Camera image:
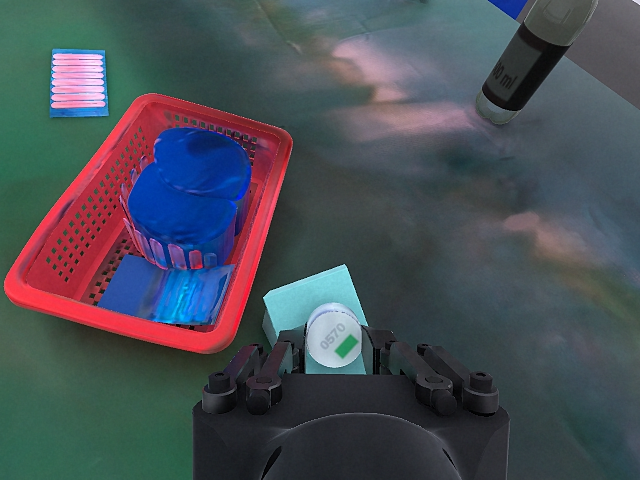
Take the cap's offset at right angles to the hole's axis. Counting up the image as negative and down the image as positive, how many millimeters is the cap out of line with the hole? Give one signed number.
-8.5 mm

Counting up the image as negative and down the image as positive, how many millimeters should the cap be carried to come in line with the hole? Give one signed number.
+8.5 mm

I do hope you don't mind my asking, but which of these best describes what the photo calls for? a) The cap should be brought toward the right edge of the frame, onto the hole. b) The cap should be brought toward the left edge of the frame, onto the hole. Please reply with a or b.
b
